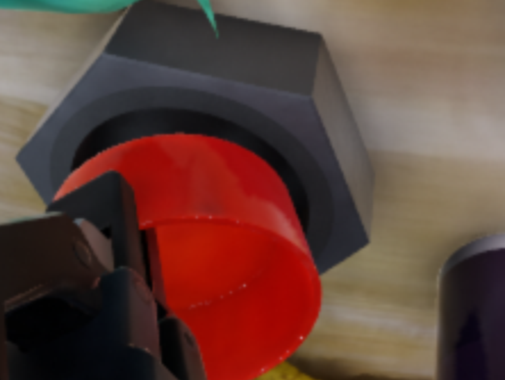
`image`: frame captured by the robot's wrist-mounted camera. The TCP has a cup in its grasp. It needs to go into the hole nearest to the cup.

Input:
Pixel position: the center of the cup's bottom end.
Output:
(169, 229)
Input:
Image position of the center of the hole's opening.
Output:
(186, 205)
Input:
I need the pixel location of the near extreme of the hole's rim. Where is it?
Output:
(218, 116)
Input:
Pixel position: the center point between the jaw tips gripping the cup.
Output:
(96, 213)
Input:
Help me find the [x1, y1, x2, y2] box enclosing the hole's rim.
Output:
[70, 107, 309, 283]
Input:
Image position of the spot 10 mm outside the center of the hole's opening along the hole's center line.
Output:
(178, 227)
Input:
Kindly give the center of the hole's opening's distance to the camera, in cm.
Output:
22.9 cm
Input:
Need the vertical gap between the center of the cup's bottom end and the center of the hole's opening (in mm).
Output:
18.9
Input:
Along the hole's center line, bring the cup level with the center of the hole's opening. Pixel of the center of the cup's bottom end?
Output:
(186, 185)
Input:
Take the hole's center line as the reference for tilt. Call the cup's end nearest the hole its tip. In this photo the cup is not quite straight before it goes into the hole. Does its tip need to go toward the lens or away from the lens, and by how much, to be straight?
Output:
Toward the lens, 9°
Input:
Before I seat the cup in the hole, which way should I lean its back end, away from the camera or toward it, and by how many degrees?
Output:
Away from the camera, by 9 degrees.
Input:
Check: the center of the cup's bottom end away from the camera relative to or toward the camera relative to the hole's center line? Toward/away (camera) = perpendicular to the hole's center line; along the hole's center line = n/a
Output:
Toward
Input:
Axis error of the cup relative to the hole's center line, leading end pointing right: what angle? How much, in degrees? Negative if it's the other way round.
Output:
-18
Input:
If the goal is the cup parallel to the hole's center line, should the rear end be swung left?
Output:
Yes
